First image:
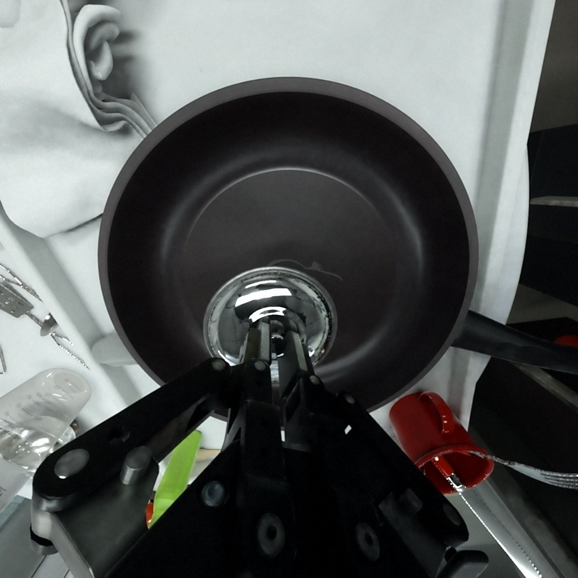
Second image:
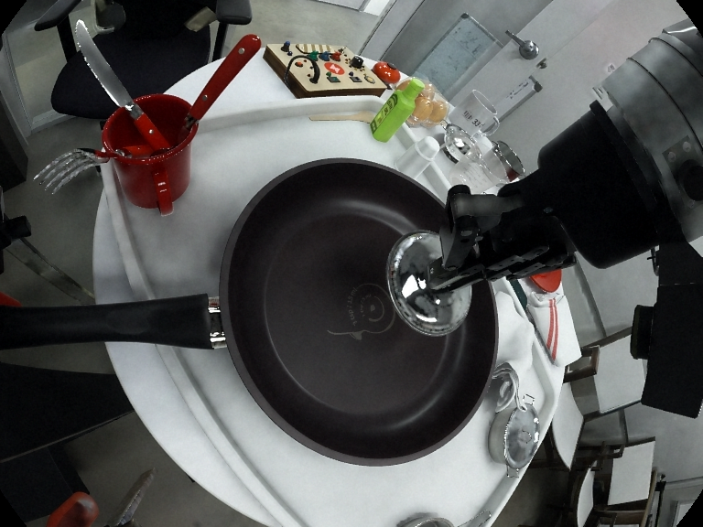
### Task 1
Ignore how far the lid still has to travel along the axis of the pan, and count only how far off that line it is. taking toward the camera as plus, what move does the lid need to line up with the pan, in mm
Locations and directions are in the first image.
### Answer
-2.9 mm

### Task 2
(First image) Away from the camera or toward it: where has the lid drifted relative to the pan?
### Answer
Toward it

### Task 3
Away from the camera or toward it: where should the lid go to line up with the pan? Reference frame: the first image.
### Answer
Away from it

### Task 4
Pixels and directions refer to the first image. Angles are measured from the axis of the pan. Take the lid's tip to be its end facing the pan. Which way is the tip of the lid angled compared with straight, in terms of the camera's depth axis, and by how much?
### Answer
Away from the camera, 4°

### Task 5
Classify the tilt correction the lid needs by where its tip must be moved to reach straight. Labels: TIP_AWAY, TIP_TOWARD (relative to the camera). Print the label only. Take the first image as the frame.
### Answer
TIP_TOWARD

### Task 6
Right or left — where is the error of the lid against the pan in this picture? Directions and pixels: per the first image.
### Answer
Left

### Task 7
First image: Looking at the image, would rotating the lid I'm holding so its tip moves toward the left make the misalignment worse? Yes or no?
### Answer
Yes

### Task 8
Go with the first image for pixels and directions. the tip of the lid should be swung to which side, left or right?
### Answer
right
